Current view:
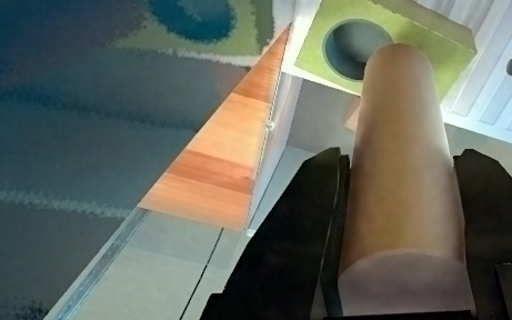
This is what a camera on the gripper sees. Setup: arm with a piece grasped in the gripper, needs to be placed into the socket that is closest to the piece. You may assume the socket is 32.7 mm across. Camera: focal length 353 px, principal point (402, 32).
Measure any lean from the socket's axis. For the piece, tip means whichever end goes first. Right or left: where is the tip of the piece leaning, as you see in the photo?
left

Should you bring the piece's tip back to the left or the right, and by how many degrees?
The right, 4°

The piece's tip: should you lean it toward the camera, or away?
toward

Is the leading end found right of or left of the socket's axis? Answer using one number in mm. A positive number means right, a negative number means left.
19.6

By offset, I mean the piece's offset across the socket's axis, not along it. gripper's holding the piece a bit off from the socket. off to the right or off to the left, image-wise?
to the right

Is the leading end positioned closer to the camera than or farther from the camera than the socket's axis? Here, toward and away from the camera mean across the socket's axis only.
closer

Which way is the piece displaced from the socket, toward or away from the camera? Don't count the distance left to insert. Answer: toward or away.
toward
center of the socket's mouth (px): (359, 52)
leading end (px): (398, 73)
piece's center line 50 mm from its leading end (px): (401, 157)
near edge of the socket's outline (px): (364, 22)
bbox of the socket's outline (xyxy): [325, 21, 392, 80]
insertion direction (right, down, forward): [0.05, -0.46, 0.89]
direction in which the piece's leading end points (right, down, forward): [-0.03, -0.40, 0.92]
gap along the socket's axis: 17.9 mm
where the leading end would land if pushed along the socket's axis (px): (400, 52)
